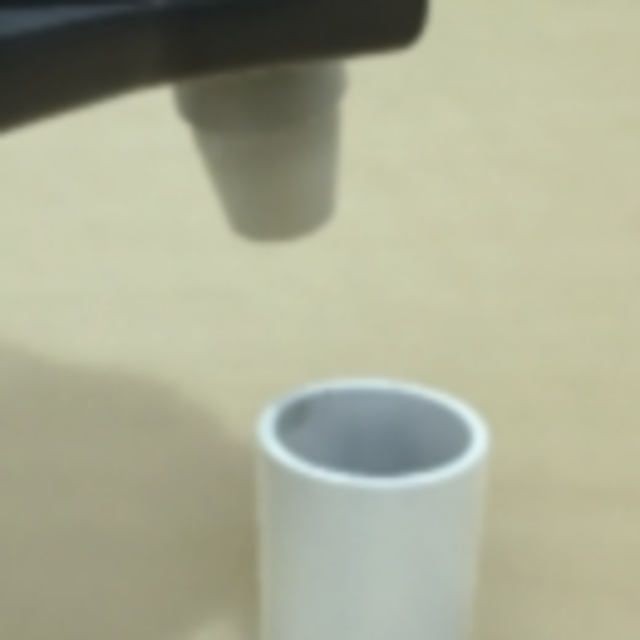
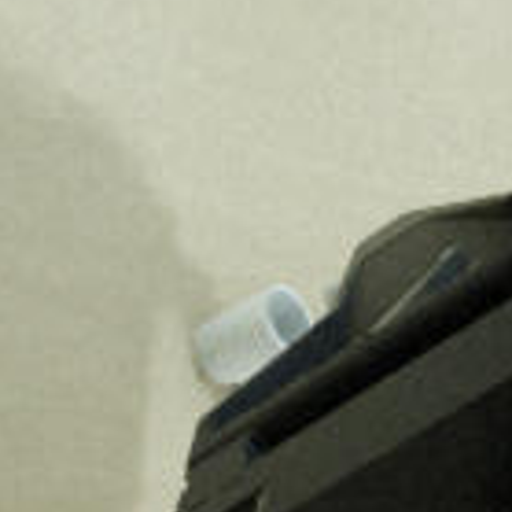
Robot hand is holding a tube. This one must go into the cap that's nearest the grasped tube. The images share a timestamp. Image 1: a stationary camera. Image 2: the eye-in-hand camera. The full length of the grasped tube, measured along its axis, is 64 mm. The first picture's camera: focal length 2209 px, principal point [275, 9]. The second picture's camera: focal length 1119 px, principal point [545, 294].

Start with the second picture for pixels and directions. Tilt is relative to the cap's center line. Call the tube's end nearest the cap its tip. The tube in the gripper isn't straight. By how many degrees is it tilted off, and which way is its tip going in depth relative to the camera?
13°, tip away from the camera

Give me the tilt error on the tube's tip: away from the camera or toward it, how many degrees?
Away from the camera, 13°

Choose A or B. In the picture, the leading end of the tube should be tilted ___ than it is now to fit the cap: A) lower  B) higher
A

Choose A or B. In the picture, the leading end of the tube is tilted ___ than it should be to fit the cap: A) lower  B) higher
B

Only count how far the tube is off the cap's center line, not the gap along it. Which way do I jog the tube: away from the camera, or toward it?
away

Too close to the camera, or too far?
Too close.

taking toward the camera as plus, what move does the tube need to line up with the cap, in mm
-7 mm
